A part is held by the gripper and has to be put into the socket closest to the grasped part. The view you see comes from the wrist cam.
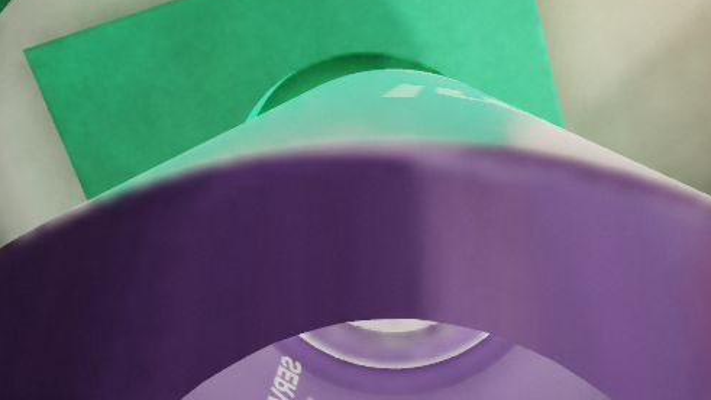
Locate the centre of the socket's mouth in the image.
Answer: [366, 191]

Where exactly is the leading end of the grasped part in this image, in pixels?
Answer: [392, 227]

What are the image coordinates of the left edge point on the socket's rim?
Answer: [229, 187]

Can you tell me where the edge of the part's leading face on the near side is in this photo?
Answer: [396, 99]

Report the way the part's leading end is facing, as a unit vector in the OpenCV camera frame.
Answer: [0.03, -0.21, 0.98]

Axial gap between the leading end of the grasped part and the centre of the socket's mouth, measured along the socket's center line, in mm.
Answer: 29.5 mm

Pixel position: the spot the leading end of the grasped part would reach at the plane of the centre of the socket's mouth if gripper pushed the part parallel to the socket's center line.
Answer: [390, 190]

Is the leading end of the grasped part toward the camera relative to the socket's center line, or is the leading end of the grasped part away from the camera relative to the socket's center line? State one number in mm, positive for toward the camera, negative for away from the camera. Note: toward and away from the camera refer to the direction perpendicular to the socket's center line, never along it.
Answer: 0.5

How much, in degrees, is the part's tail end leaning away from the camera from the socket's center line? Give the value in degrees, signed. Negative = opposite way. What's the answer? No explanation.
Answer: -3

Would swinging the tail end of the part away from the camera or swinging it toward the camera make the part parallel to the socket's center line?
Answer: Away

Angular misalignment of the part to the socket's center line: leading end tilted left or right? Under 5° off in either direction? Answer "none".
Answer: none
